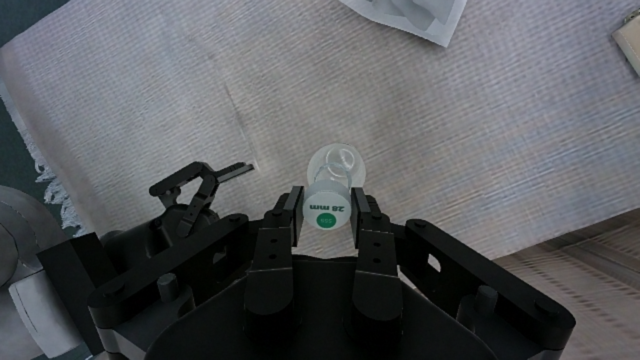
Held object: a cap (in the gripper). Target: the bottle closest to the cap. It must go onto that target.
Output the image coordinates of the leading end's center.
(327, 199)
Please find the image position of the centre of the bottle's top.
(331, 184)
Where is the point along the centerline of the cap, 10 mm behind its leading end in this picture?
(326, 208)
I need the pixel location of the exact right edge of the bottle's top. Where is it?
(348, 184)
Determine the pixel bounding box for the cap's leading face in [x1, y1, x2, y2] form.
[303, 179, 350, 217]
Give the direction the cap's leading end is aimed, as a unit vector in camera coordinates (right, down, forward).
[0.04, -0.51, 0.86]
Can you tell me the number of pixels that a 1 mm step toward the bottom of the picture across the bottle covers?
1.3
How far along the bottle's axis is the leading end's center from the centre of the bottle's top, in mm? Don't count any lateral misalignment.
Unclear when looking along the axis: roughly 16 to 37 mm. A look from the side would settle it.
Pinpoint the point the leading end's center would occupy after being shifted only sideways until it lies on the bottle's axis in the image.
(327, 192)
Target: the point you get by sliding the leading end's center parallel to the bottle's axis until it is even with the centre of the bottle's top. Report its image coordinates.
(331, 190)
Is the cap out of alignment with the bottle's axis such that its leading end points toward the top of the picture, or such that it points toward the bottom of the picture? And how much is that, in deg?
23 deg up
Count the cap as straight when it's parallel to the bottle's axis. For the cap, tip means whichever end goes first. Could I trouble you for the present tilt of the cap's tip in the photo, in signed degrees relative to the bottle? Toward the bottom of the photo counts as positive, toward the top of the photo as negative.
-23°
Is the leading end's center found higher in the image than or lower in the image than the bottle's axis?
lower
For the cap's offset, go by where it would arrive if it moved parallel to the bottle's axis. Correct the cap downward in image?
No
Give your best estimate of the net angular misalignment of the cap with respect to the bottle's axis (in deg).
23
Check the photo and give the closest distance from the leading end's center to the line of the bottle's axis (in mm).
4.9
